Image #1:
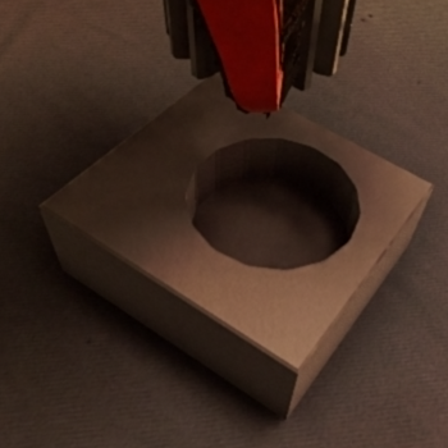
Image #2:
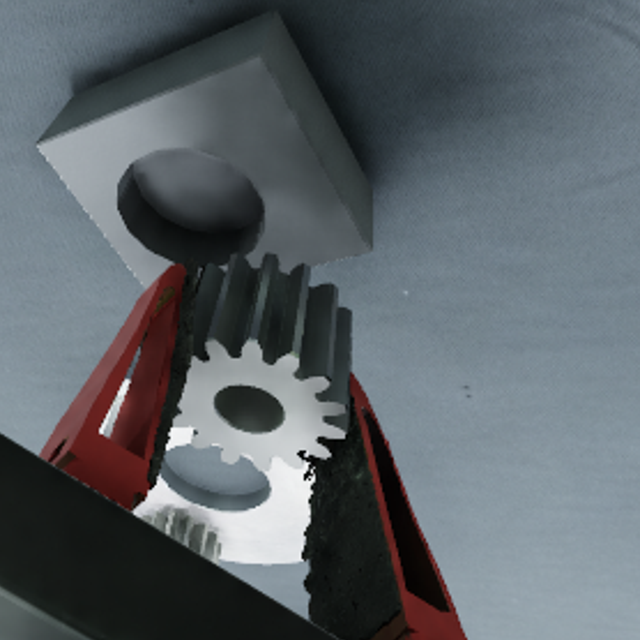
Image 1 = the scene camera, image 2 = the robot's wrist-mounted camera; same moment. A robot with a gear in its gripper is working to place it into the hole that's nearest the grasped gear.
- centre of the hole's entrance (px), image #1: (274, 198)
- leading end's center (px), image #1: (257, 37)
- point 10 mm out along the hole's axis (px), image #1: (277, 169)
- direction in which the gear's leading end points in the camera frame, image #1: [-0.10, 0.54, 0.83]
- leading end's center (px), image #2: (266, 316)
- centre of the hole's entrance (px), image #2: (189, 211)
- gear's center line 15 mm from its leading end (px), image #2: (256, 368)
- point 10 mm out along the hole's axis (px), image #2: (181, 235)
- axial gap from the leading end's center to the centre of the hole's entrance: 27.1 mm
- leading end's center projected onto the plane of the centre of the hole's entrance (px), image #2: (280, 239)
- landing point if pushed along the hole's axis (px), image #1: (252, 125)
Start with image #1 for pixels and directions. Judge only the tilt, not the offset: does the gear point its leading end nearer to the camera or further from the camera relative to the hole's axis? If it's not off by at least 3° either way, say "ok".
ok
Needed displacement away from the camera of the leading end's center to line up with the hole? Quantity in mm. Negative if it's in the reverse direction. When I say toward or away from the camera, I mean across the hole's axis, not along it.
-25.8
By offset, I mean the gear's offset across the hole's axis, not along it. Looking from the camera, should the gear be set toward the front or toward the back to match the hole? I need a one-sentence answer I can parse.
It should be set toward the front.
